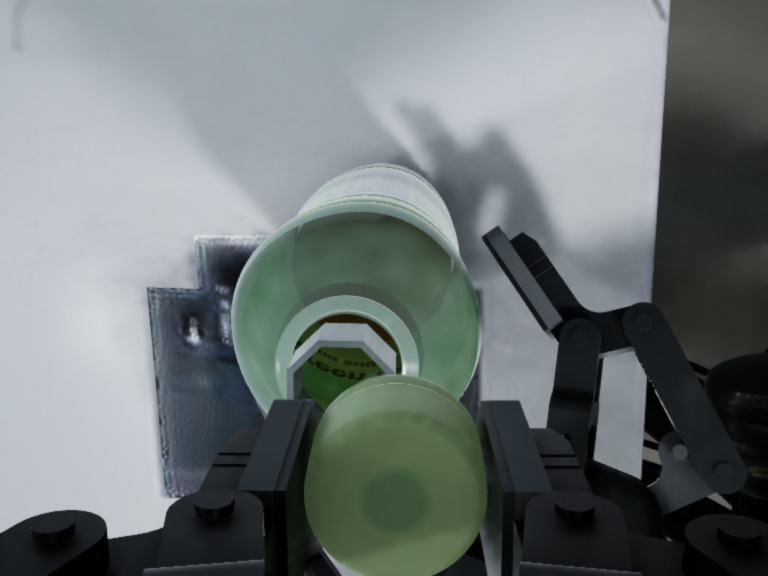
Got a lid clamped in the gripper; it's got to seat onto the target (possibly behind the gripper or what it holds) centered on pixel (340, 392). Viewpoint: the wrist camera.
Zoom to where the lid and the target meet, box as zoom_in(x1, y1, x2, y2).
zoom_in(200, 166, 610, 576)
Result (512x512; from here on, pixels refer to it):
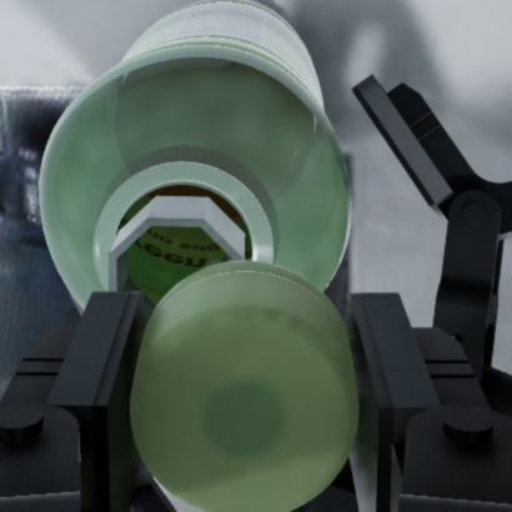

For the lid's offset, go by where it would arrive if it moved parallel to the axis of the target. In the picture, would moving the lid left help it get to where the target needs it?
Yes

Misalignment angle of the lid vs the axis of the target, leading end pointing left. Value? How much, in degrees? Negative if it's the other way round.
0.4
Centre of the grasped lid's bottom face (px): (245,361)
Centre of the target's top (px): (175,283)
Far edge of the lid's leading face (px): (230,456)
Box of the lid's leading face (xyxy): [140, 261, 350, 457]
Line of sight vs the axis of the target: 19.0 degrees
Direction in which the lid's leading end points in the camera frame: [0.03, -0.22, 0.98]
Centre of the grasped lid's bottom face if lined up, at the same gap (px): (157,355)
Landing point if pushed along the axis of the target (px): (249,288)
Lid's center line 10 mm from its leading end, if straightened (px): (244,391)
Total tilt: 0.8 degrees
